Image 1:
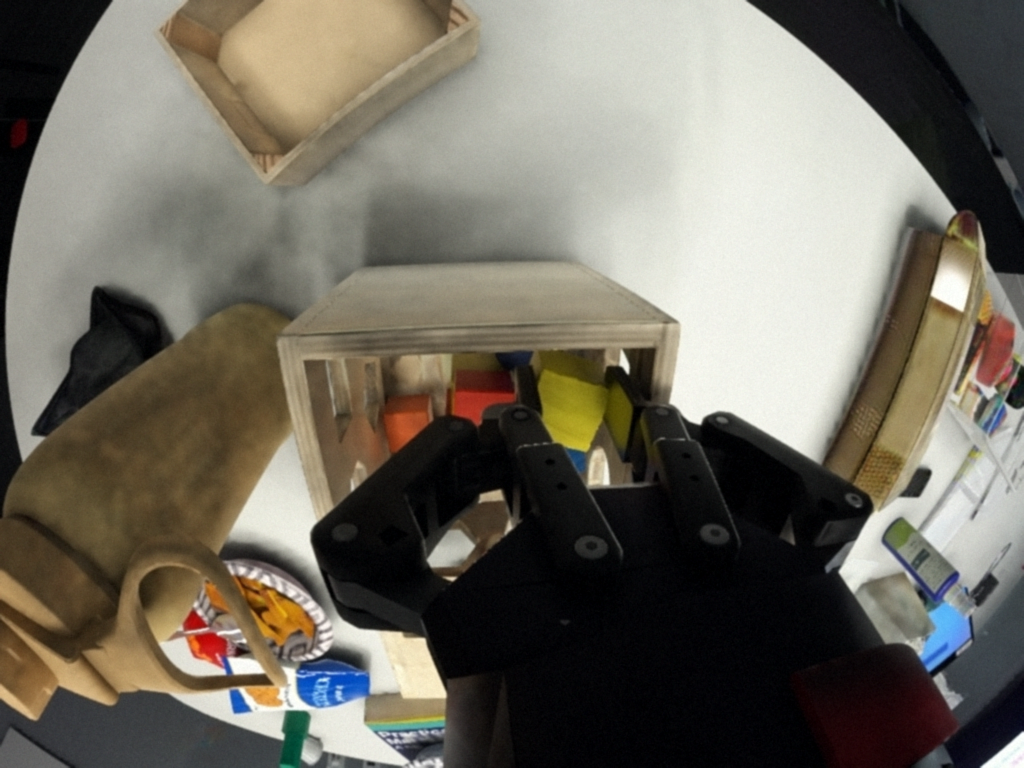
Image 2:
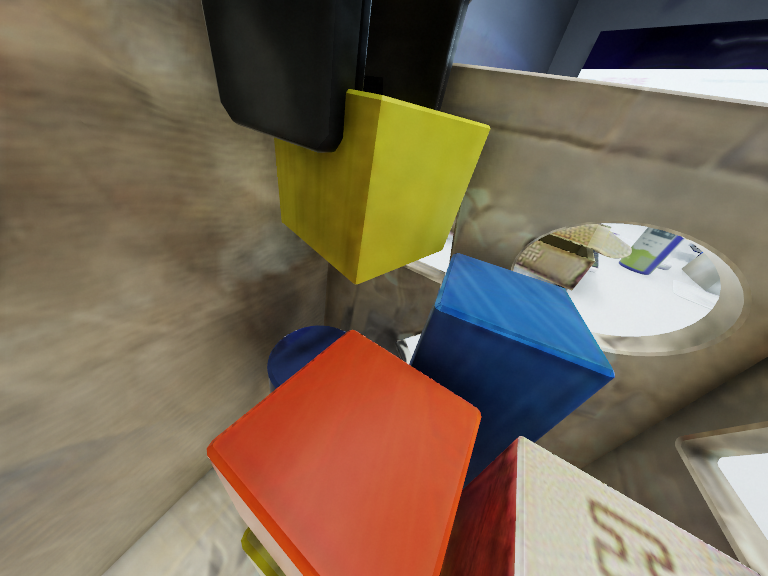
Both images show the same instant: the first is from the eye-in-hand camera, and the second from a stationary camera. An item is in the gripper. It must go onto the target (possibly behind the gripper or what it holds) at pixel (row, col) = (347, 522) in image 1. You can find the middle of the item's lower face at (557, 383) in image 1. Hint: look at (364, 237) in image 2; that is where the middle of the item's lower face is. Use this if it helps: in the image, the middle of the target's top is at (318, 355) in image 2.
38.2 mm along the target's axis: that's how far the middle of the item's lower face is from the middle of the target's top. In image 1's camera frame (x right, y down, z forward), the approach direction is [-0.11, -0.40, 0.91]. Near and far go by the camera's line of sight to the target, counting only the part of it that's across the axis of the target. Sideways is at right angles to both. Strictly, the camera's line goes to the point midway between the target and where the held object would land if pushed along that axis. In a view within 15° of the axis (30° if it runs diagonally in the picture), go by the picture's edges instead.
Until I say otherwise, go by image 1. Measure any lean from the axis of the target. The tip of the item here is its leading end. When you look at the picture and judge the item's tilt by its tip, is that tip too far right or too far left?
The tip is too far right.
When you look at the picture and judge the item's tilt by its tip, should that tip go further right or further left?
The tip should go further left.
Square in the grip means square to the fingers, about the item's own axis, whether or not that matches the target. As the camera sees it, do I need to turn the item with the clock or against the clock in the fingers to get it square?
against
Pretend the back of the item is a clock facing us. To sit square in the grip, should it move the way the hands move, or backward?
It should move backward, 17°.
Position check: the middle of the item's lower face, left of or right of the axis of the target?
Right
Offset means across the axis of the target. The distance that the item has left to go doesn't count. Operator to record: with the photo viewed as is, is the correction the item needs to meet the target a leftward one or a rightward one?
Leftward
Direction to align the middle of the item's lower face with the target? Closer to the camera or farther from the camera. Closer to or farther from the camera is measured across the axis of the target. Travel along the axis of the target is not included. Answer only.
Closer
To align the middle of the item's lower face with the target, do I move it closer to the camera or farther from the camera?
Closer
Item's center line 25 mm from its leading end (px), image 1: (565, 410)
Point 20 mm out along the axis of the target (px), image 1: (528, 360)
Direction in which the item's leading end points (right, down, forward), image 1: [-0.04, -0.42, 0.91]
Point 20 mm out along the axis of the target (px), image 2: (321, 306)
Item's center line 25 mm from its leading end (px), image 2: (382, 116)
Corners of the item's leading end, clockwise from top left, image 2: (280, 222), (370, 209), (443, 251), (355, 287)
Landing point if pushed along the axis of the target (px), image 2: (348, 342)
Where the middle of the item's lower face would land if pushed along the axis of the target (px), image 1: (542, 353)
